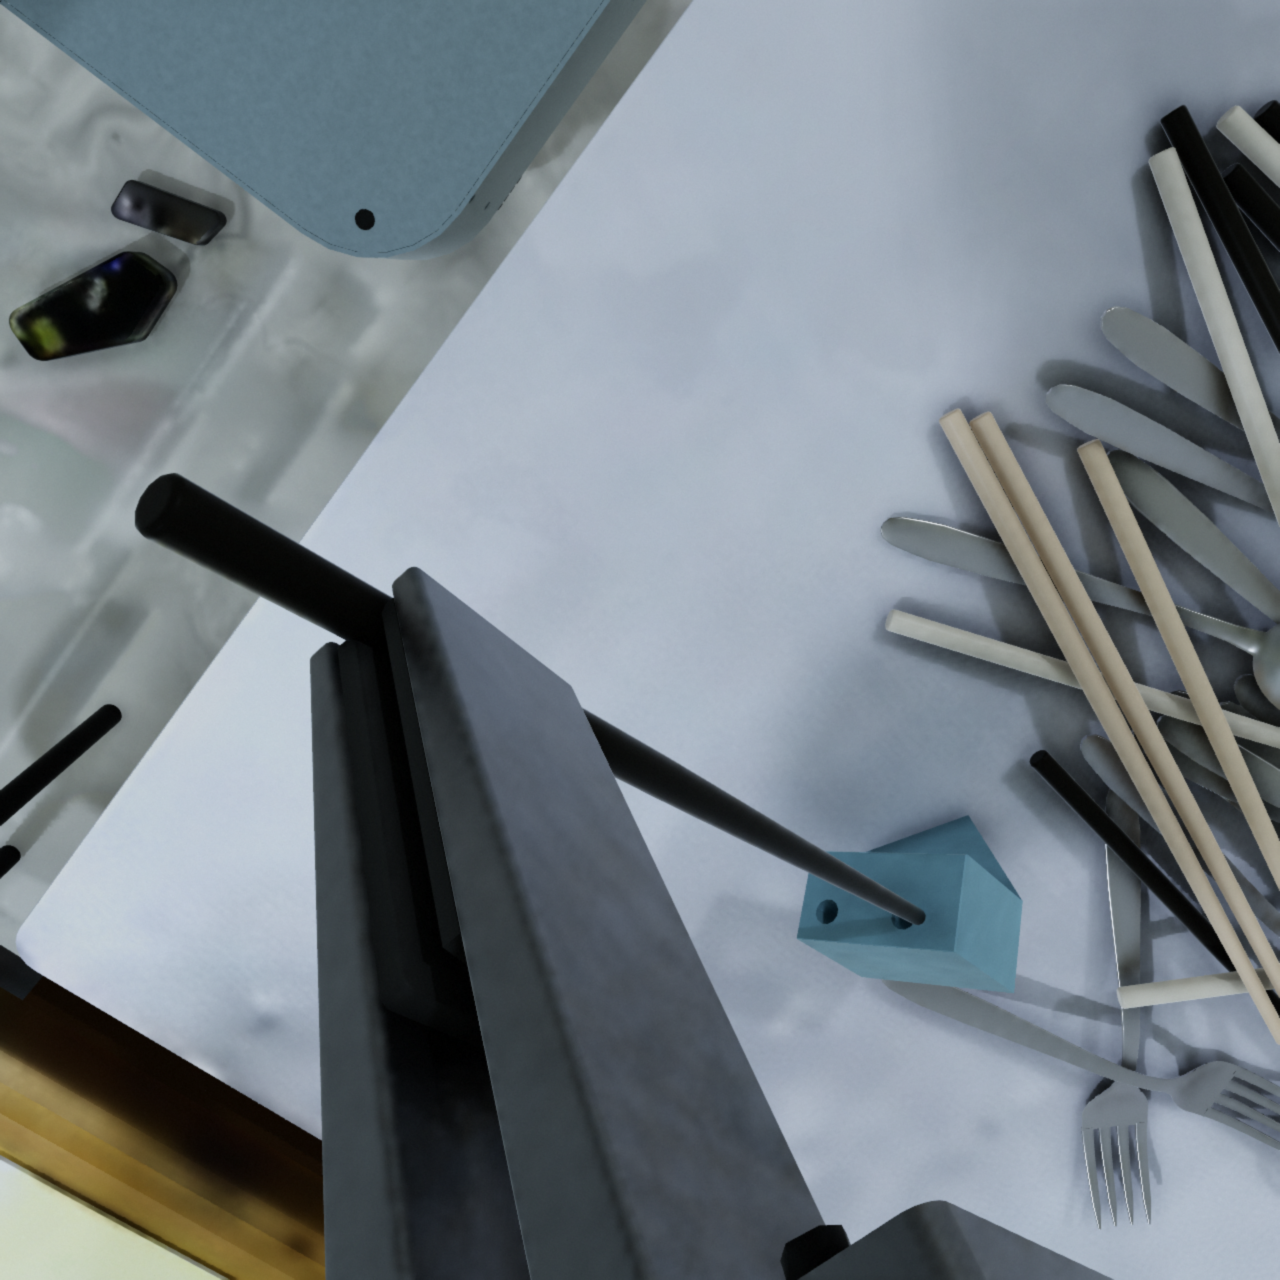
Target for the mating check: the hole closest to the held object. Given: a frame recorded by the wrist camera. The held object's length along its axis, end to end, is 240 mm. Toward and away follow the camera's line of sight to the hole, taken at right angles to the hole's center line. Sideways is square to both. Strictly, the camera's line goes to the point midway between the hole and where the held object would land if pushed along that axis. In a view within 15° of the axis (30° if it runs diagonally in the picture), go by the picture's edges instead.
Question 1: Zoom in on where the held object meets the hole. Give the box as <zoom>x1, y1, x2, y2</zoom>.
<zoom>840, 830, 990, 980</zoom>
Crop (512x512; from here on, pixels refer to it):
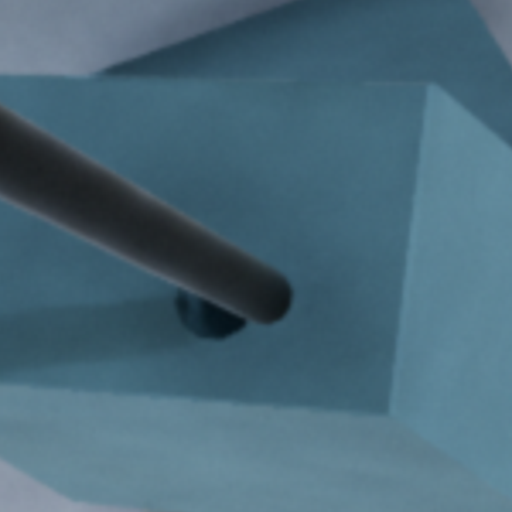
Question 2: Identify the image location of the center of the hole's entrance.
(216, 295)
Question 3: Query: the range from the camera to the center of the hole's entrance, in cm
31.7 cm
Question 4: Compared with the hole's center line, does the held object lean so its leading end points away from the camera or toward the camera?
Away
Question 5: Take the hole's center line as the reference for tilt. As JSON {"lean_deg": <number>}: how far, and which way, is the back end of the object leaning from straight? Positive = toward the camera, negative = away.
{"lean_deg": 11}
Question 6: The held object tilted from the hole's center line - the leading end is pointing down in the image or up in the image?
Up
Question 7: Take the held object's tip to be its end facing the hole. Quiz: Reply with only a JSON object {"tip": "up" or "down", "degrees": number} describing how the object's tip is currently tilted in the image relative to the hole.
{"tip": "up", "degrees": 3}
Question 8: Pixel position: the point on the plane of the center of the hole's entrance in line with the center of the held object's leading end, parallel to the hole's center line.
(285, 309)
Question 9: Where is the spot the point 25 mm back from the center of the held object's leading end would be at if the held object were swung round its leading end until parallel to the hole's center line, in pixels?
(118, 191)
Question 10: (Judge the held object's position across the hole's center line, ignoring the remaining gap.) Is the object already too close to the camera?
Yes
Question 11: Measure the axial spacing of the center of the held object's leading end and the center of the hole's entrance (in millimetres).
3.1 mm
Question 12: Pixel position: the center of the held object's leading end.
(267, 297)
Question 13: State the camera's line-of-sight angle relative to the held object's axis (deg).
20°
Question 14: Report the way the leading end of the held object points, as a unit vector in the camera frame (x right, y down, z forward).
[0.51, 0.37, 0.77]
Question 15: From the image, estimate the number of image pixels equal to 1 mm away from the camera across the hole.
11.1
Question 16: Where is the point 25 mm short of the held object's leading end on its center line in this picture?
(161, 239)
